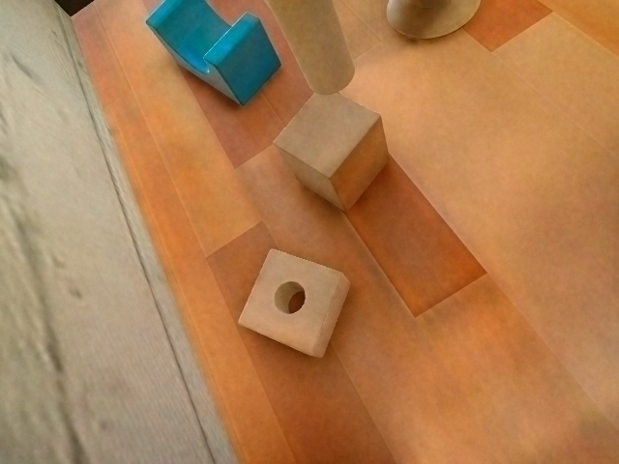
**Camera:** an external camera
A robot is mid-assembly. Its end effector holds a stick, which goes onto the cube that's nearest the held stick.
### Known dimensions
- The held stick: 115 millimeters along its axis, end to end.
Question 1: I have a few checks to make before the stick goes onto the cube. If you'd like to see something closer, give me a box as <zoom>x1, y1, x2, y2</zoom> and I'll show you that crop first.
<zoom>240, 0, 520, 280</zoom>
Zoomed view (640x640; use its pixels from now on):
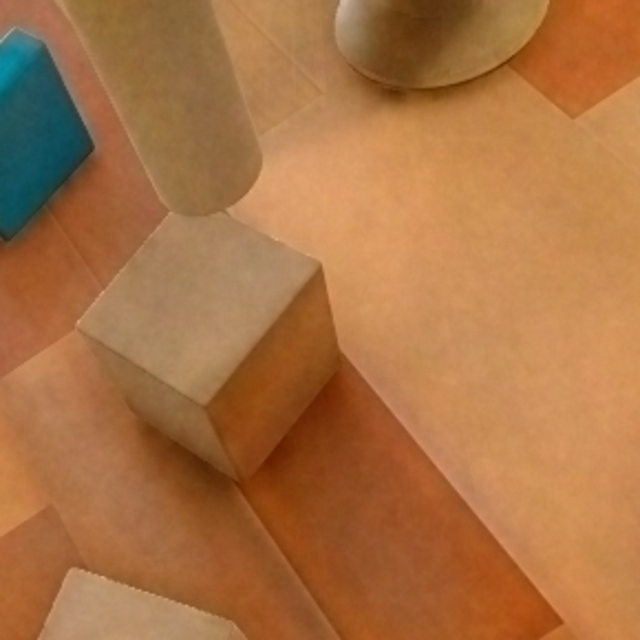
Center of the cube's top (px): [193, 294]
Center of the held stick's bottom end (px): [210, 172]
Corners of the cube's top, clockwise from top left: [184, 191], [324, 260], [203, 408], [71, 325]
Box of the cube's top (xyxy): [71, 191, 324, 408]
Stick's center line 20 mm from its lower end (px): [158, 56]
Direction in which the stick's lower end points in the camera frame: [0.36, 0.36, 0.86]
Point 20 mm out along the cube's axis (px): [157, 208]
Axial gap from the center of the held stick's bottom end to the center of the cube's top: 18.2 mm
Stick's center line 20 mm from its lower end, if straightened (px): [170, 55]
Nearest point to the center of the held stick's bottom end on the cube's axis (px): [160, 217]
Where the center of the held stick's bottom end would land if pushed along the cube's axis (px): [237, 254]
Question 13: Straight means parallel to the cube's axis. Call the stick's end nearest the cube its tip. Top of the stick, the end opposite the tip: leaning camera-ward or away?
Away
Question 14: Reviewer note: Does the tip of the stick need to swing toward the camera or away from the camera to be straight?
The tip needs to swing 2° away from the camera.
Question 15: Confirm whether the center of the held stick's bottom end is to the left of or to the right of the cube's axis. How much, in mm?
Right, 8.5 mm
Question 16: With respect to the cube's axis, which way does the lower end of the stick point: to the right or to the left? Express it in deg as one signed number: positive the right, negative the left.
4
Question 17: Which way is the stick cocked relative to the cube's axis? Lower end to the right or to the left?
Right
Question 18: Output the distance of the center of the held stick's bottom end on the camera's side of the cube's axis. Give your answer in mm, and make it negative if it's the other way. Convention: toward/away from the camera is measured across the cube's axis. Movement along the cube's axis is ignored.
-3.8
